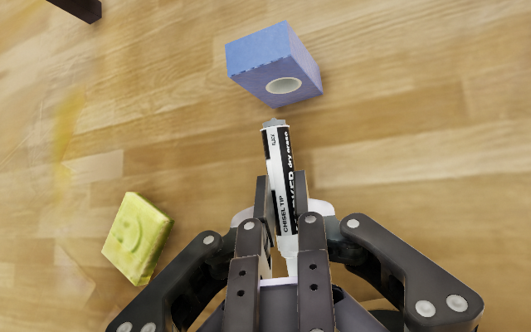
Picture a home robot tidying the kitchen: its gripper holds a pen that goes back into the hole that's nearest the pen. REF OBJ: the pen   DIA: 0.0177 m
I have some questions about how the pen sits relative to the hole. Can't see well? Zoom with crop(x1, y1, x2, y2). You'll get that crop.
crop(170, 70, 350, 250)
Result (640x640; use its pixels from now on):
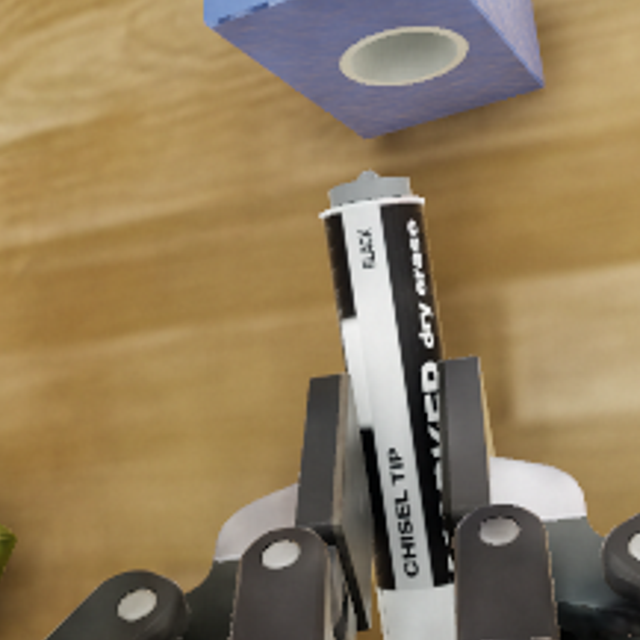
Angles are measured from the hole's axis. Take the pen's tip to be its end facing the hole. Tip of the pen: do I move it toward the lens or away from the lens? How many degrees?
Away from the lens, 10°
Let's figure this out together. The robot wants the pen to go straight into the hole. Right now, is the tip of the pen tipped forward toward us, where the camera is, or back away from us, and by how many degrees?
Forward toward us, 10 degrees.
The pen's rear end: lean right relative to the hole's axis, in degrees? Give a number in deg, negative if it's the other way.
1
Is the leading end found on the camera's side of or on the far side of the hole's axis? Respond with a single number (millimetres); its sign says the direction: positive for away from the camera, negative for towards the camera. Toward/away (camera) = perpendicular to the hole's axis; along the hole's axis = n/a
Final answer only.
-4.0
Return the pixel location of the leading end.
(366, 170)
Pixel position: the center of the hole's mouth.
(403, 57)
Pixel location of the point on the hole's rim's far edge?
(405, 80)
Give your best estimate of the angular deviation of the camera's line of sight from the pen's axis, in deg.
80°
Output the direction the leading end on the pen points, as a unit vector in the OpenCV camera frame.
[-0.14, -0.99, 0.03]
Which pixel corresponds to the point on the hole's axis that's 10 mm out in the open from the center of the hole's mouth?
(411, 110)
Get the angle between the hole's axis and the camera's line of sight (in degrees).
65°
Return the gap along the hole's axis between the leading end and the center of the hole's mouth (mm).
21.2 mm
